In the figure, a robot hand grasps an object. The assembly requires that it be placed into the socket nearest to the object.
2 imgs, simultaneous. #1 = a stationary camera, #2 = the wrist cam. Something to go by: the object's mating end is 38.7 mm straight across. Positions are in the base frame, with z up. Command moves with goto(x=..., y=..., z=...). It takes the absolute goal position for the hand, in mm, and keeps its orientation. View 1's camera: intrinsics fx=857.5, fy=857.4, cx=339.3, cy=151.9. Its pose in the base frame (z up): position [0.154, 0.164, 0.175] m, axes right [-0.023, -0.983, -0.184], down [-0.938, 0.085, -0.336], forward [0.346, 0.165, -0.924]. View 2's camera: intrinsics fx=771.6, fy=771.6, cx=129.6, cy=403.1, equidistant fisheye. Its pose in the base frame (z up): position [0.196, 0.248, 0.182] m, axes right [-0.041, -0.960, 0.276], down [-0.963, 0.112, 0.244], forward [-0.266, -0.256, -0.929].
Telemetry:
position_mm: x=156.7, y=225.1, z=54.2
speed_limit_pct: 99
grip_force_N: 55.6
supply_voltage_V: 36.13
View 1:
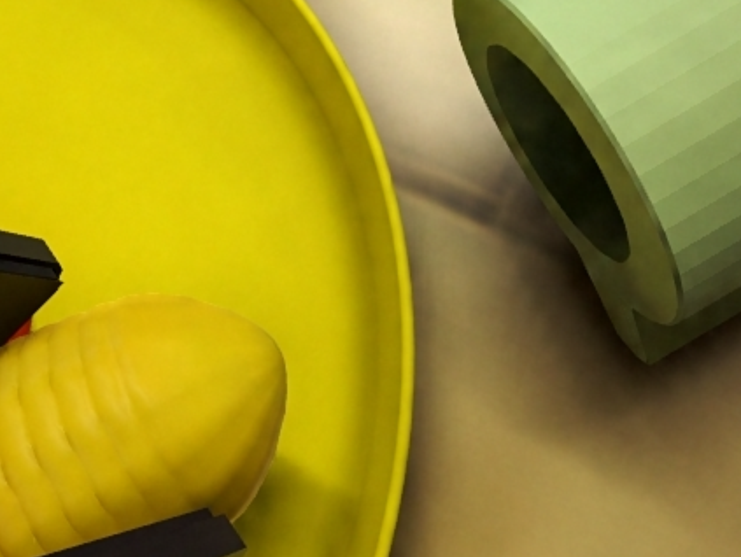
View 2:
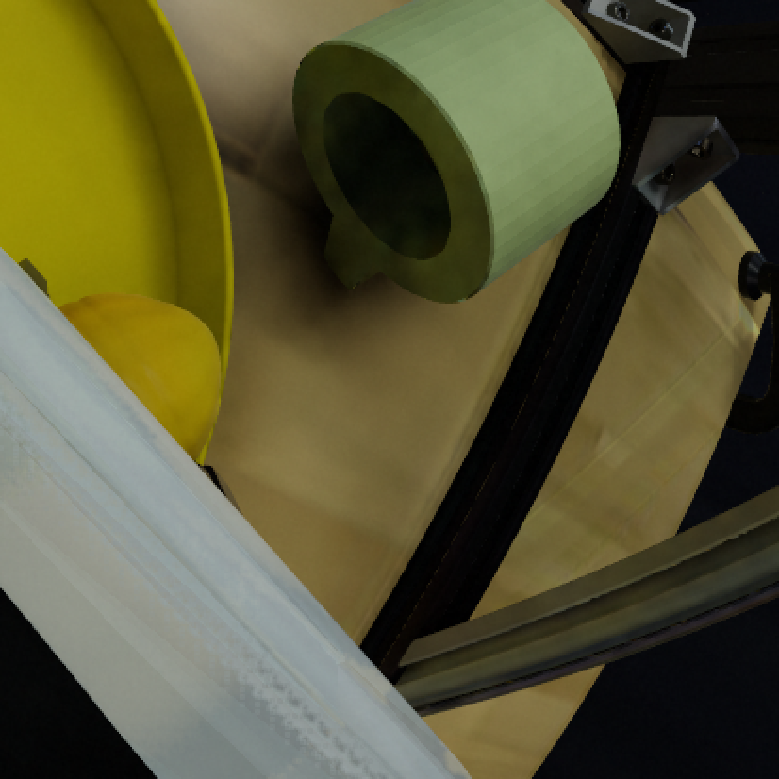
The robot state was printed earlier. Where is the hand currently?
x=156.7, y=225.1, z=54.2
